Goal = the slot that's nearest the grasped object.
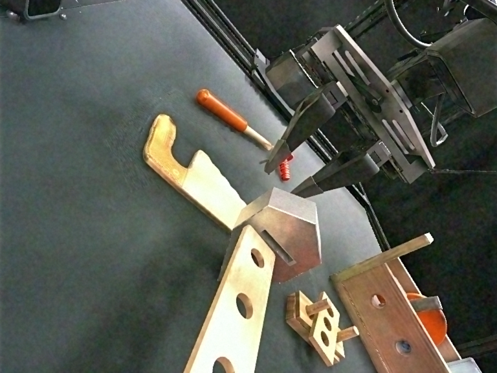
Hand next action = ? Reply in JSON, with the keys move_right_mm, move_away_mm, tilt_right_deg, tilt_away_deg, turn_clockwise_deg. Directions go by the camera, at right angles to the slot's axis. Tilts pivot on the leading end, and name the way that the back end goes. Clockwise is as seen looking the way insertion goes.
{"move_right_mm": 11.7, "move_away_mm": 3.2, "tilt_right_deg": 0, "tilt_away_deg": 3, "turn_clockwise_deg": -2}
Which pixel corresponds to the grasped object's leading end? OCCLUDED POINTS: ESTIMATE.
[260, 240]
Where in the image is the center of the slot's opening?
[276, 246]
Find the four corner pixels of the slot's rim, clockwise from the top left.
[259, 233], [265, 229], [293, 260], [287, 263]
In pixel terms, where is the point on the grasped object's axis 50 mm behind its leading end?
[244, 295]
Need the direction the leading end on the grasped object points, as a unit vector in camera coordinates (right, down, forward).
[0.19, -0.38, 0.90]
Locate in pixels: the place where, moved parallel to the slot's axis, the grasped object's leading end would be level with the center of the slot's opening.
[260, 238]
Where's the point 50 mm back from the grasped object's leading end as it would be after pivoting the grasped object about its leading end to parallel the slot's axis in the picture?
[243, 299]
